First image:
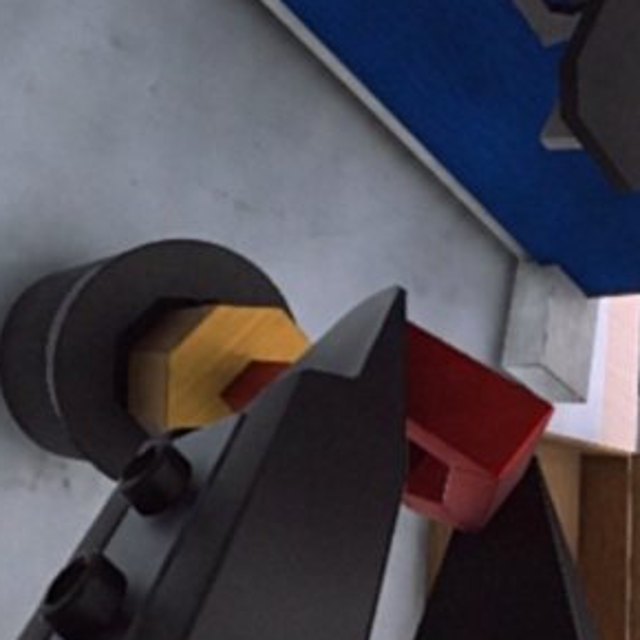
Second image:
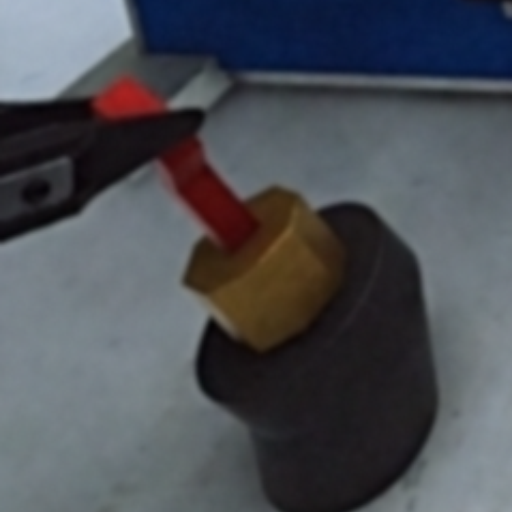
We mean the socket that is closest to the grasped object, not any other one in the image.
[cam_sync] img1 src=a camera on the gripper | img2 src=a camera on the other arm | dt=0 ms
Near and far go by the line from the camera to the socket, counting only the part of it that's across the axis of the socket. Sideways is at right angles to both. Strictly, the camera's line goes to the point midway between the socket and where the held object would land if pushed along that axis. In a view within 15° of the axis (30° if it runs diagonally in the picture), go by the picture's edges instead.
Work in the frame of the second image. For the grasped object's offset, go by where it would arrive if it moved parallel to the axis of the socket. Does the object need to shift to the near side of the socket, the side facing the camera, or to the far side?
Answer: far

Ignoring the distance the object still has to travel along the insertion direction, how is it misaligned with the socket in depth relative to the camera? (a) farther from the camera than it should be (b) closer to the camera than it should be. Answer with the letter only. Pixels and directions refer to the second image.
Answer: b
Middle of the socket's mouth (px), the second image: [291, 292]
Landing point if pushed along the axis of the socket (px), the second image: [296, 296]
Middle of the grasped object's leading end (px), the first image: [196, 381]
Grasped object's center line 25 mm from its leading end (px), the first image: [236, 389]
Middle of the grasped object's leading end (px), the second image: [293, 294]
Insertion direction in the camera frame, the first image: [-0.29, -0.03, 0.96]
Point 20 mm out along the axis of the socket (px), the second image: [255, 260]

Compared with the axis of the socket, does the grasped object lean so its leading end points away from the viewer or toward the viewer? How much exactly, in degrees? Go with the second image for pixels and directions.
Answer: 1 degree toward
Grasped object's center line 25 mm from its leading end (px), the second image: [251, 247]
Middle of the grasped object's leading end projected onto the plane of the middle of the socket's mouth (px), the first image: [193, 381]
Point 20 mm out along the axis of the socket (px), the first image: [210, 378]
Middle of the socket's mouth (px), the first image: [185, 369]

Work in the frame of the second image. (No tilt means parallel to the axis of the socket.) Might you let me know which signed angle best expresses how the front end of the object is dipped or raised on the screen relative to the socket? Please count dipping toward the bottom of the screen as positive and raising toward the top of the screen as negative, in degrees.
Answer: +4°

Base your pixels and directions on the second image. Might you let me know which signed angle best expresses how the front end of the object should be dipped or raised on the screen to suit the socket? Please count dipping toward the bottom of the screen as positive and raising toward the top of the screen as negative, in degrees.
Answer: -4°
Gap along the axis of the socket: 2 mm
